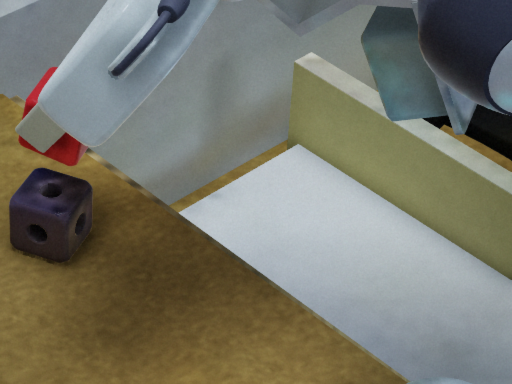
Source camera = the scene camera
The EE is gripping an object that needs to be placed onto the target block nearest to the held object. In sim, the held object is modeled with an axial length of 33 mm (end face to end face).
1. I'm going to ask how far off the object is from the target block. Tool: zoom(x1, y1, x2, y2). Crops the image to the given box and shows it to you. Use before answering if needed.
zoom(0, 50, 190, 240)
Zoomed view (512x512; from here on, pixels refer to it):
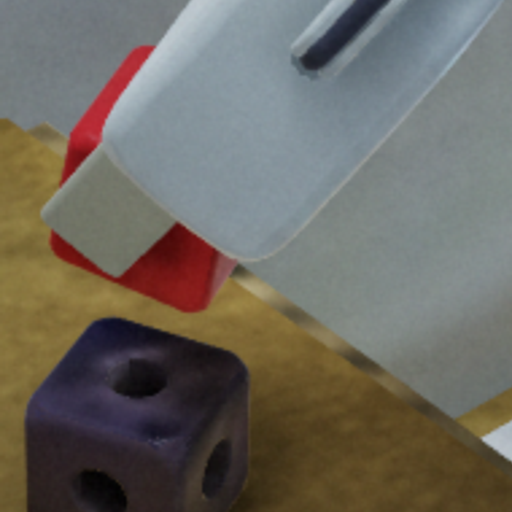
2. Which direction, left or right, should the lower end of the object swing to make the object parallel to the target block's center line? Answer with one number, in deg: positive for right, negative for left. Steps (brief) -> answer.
Lower end at (155, 241)
10 mm back along its center line: (163, 204)
If it were straight, that would be at (155, 200)
The difference has a component of 8.1 px right
At about 5.23 px/mm, that's 8.1 / 5.23 = 1.5 mm
Its back end leans asin(1.5 / 10) = 9° that way, so its lower end points left
=> 9
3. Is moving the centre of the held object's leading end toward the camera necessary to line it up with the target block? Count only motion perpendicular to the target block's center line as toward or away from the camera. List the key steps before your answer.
Lower end at (155, 241), target block at (137, 377)
Gap along the axis ≈ 24.9 mm
Pushed straight on, it lands at (156, 341)
Its miss has a component of 35.2 px away from the camera
Scale that way ≈ 3.23 px/mm
Offset = 35.2 / 3.23 = 10.9 mm
=> yes
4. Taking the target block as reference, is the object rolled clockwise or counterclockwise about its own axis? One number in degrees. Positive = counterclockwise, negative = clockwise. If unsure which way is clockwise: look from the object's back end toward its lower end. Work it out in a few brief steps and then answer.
Across its lower end, its midline runs from (79, 209) to (232, 274)
Matched to the target block, that would run from (81, 207) to (230, 276)
So it's rolled about 2° counterclockwise
=> 2
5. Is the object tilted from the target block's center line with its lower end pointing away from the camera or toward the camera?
away
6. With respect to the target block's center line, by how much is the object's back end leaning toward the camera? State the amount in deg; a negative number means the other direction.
6
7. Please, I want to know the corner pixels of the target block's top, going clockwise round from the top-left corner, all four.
(99, 306), (250, 352), (177, 449), (23, 402)
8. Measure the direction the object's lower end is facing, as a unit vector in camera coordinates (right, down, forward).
[-0.22, 0.70, 0.68]
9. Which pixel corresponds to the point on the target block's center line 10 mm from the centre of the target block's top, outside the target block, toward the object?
(137, 337)
